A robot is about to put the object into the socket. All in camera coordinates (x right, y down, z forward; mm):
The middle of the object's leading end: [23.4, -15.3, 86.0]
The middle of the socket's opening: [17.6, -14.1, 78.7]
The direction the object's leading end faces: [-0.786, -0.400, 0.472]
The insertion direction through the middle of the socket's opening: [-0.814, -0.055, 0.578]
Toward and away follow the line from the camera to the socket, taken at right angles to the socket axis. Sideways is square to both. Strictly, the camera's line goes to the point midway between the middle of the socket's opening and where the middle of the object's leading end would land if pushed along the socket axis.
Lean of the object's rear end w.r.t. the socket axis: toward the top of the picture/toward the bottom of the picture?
down
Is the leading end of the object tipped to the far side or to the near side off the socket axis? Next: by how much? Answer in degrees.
1 degree to the near side
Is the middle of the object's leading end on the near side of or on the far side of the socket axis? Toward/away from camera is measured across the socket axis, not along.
far side
